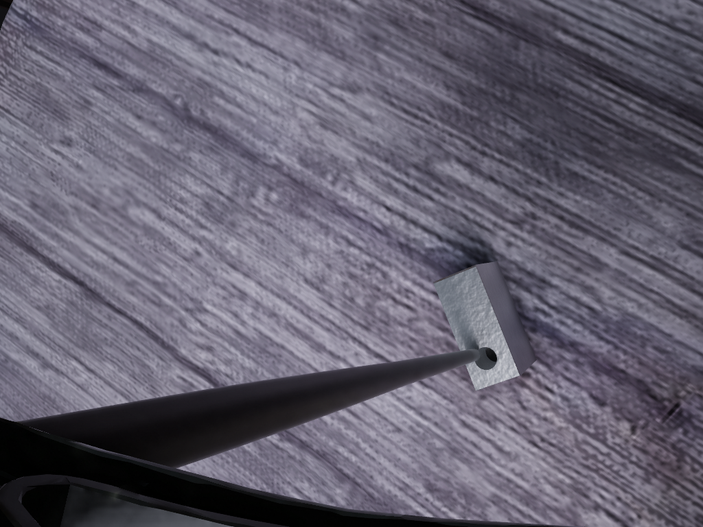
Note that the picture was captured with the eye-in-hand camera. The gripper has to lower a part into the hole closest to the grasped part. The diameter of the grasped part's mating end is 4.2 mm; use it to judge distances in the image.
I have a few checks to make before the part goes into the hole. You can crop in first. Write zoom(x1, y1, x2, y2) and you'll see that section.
zoom(430, 300, 530, 400)
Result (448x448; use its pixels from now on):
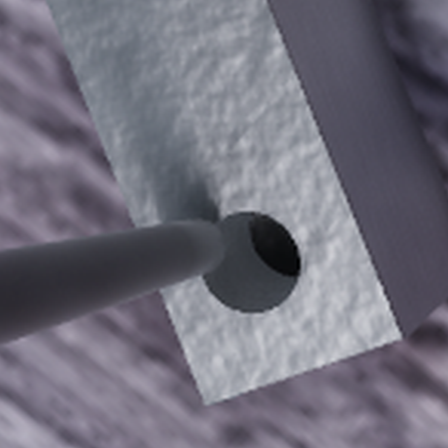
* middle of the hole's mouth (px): (249, 262)
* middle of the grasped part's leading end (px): (201, 245)
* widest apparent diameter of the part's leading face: 56 px
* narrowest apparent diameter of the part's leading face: 54 px
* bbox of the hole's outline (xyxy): [199, 211, 300, 313]
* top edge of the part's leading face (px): (202, 217)
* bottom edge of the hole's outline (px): (249, 313)
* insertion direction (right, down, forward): [0.37, -0.03, 0.93]
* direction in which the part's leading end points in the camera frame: [0.37, 0.05, 0.93]
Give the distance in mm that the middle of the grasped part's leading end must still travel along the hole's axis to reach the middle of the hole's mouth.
Unclear when looking along the axis: roughly 0 to 11 mm. A look from the side would help.
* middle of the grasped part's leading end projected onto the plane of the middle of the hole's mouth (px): (204, 244)
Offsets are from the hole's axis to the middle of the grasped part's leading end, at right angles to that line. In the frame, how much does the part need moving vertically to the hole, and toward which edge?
1 mm, toward the bottom edge
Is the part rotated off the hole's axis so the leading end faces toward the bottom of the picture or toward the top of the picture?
down
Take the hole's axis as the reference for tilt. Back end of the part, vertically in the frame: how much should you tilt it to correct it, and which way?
5°, down
